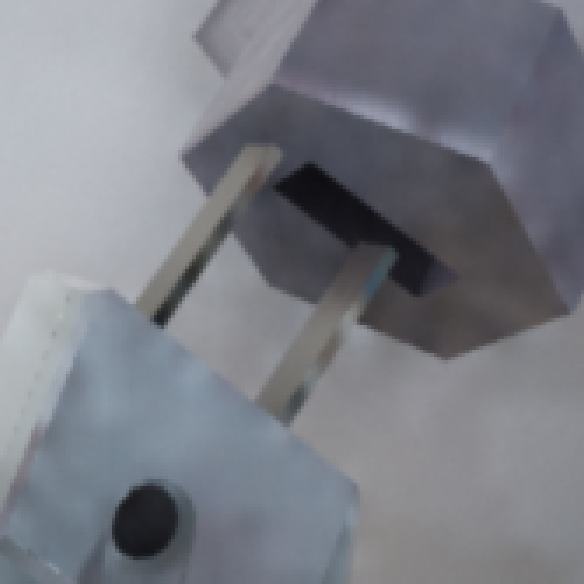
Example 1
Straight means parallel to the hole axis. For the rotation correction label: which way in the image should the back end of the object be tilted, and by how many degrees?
Right, 6°

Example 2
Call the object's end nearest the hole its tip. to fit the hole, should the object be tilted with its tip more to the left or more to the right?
left

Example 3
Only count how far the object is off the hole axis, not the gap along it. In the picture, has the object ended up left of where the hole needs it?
Yes

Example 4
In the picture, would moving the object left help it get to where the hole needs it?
No

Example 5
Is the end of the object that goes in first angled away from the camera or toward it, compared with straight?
toward

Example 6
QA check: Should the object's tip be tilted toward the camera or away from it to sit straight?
The tip should be tilted 17° away from the camera.

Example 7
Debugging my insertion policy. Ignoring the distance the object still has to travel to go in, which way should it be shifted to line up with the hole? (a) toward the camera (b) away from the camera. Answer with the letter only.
b

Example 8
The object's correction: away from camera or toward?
Away from the camera.

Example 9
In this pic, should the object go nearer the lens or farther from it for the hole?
Farther
